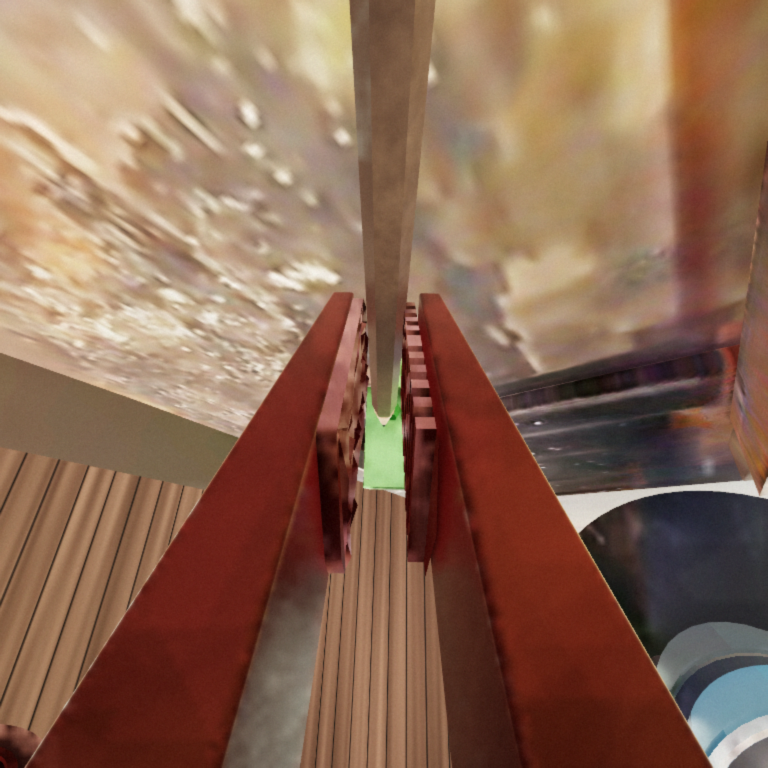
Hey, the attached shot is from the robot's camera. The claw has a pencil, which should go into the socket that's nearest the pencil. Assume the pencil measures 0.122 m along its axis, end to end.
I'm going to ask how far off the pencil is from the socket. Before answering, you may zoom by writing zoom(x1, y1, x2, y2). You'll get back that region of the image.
zoom(340, 360, 450, 470)
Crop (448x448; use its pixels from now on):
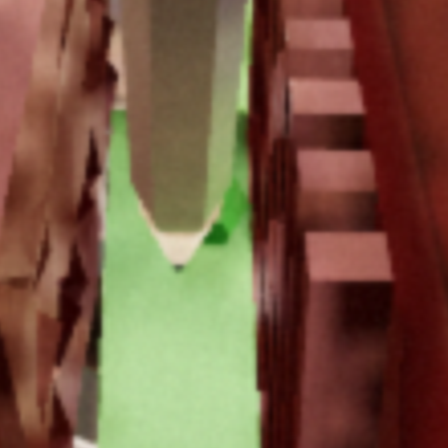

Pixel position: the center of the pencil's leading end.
[178, 269]

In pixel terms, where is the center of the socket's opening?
[200, 202]

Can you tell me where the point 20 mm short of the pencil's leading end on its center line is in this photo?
[180, 178]

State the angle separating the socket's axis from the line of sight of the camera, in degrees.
12

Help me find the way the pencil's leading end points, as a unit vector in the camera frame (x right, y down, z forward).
[-0.01, 0.42, 0.91]

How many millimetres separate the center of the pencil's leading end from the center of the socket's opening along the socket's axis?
Can't tell exactly when looking along the axis: about 0 to 3 mm. A side view would help.

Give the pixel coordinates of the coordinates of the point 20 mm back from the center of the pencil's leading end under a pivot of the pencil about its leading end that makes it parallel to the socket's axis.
[175, 222]

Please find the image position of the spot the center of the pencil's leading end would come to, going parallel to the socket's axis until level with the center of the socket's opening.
[178, 270]

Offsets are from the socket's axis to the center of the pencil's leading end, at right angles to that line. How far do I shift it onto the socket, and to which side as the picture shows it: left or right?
1.8 mm to the right

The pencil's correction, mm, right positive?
1.8 mm

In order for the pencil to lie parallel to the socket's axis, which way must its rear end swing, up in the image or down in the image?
down

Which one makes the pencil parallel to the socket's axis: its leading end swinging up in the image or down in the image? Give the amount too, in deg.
9° up

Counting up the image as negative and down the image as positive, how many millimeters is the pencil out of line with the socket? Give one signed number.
+5.7 mm

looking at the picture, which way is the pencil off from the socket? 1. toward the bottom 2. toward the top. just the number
1

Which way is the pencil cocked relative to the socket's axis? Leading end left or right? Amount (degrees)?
1° left
